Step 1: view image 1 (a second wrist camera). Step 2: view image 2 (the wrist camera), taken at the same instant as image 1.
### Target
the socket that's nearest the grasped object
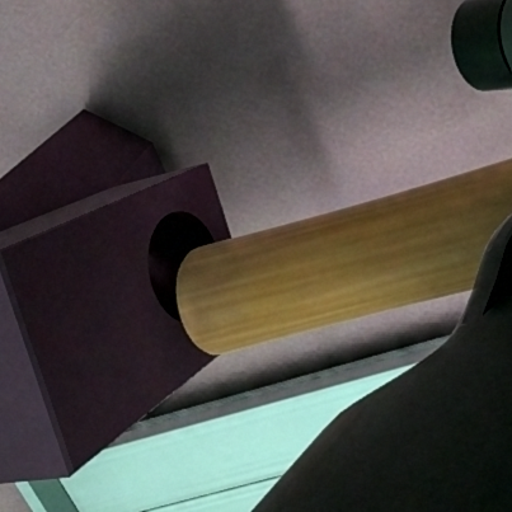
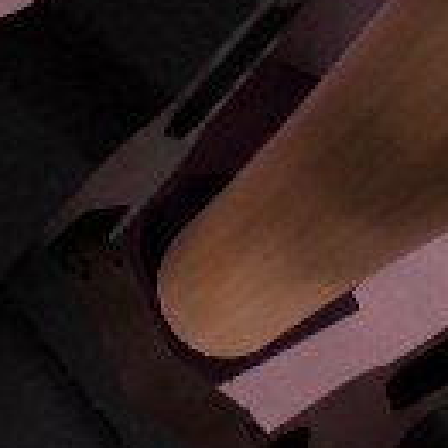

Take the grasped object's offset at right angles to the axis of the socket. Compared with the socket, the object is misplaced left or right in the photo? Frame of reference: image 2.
Right
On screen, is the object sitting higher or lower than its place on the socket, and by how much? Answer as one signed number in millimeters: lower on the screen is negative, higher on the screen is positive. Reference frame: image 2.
-9.4 mm
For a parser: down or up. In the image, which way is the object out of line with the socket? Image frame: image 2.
down
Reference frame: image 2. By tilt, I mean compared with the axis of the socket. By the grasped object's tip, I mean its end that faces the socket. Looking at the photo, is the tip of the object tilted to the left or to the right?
To the left.
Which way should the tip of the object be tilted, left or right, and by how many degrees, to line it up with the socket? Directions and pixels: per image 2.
Right, 4.9 degrees
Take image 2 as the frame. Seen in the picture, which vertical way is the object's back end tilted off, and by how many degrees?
Up, 5.1°
